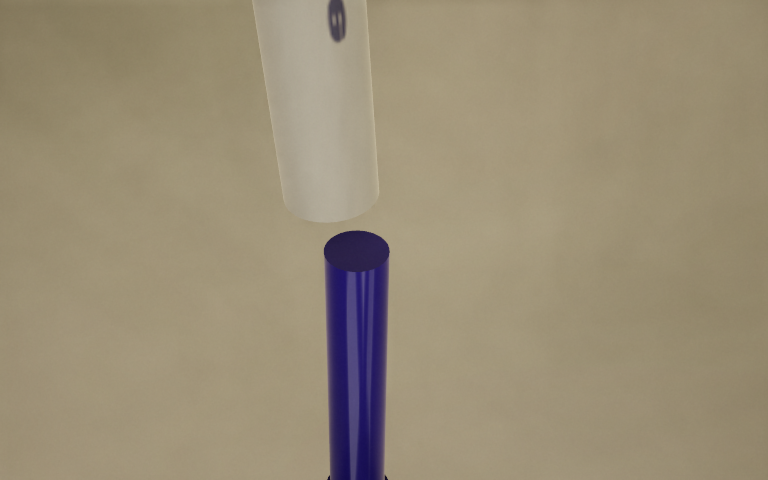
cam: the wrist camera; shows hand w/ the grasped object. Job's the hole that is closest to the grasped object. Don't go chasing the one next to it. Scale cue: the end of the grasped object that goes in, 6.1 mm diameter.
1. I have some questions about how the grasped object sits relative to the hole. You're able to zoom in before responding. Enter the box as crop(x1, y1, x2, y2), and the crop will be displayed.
crop(150, 120, 500, 470)
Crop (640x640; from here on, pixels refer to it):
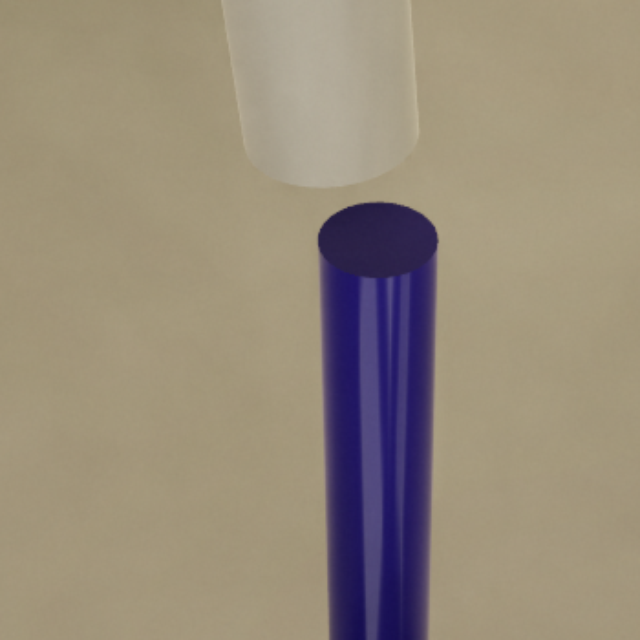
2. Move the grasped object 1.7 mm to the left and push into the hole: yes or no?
No. Tilt the grasped object's tail end 4 deg to the right, pivoting on its leading end. Then make that move, and guide it straight in.
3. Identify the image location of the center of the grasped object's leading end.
(377, 238)
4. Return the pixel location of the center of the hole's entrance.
(331, 134)
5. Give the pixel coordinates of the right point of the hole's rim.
(404, 127)
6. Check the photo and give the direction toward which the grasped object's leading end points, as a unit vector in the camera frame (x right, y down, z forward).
[0.02, -0.78, -0.62]
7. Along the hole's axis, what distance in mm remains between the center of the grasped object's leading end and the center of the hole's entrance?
6.5 mm
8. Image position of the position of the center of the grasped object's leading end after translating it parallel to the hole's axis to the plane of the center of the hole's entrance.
(367, 130)
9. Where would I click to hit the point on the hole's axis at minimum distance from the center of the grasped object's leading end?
(344, 243)
